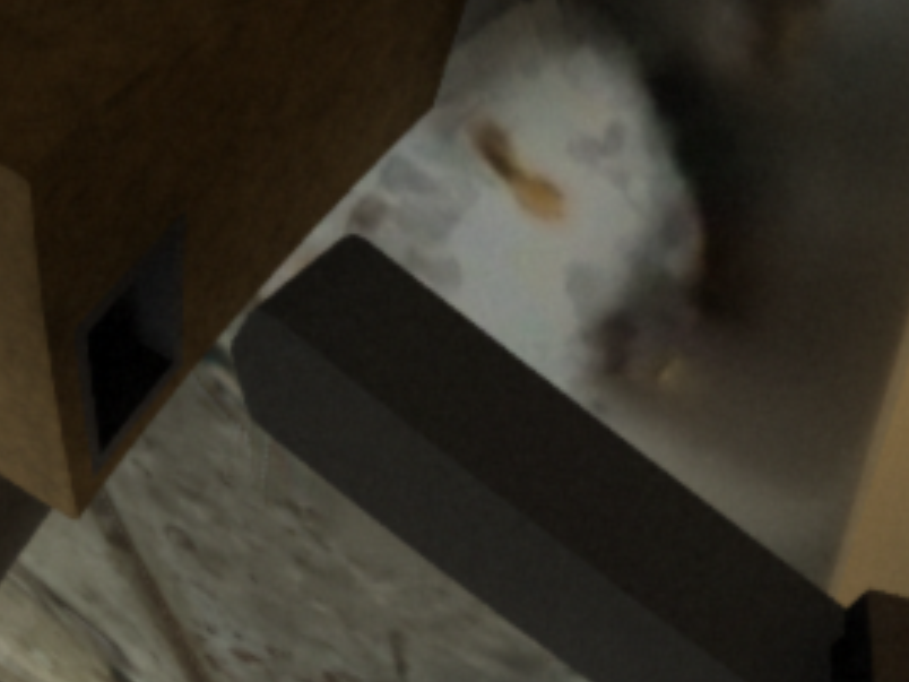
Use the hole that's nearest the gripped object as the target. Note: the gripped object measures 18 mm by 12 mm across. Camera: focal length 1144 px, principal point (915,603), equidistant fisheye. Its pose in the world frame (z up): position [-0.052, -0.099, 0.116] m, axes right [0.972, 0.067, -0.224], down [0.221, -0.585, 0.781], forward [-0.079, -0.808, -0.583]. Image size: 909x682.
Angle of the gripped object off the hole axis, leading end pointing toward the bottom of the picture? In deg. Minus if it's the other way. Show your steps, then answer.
Leading end at (274,308)
50 mm back along its center line: (696,632)
If it were straight, that would be at (733,563)
The difference has a component of 79.6 px toward the bottom of the picture
At about 10.93 px/mm, that's 79.6 / 10.93 = 7.3 mm
Its back end leans asin(7.3 / 50) = 8° that way, so its leading end points toward the top of the picture
=> -8
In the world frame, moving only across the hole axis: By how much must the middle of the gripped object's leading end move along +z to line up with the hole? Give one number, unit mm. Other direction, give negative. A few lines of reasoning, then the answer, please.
Move toward the bottom of the picture ≈ 9.7 mm, along [-0.25, -0.48, 0.84]
Move to the far side ≈ -0.9 mm, along [-0.39, -0.75, -0.54]
z: 9.7 × 0.84 + -0.9 × -0.54 = 8.6 mm
=> 8.6
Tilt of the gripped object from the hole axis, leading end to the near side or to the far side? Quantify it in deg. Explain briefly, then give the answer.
If it were straight, the gripped object would be seen about 72° from end-on
It's seen about 67° from end-on
Its back end leans 72 - 67 = 5° to the near side, so its leading end points to the far side
=> far side, 5°
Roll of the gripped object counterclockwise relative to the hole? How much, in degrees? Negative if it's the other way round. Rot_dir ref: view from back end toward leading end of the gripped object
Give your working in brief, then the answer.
Across its leading end, its midline runs from (230,346) to (317,272)
Matched to the hole, that would run from (230,345) to (317,273)
So it's rolled about 1° counterclockwise
=> 1
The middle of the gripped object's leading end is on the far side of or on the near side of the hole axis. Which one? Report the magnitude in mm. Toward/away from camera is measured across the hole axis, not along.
far side, 0.9 mm
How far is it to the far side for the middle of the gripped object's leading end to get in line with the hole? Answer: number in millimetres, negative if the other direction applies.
-0.9
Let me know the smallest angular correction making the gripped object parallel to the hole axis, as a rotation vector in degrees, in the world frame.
[5, 9, 0]
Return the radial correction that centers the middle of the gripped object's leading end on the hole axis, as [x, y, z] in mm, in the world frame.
[-2.1, -4.0, 8.7]
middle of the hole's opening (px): (134,349)
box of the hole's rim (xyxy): [86, 237, 175, 454]
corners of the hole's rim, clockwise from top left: (175,237), (173,362), (100,454), (86,334)
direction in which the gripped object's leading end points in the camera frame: [-0.78, -0.59, -0.20]
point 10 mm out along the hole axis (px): (216,397)
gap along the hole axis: 10.6 mm
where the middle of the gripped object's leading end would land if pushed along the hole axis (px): (187,259)
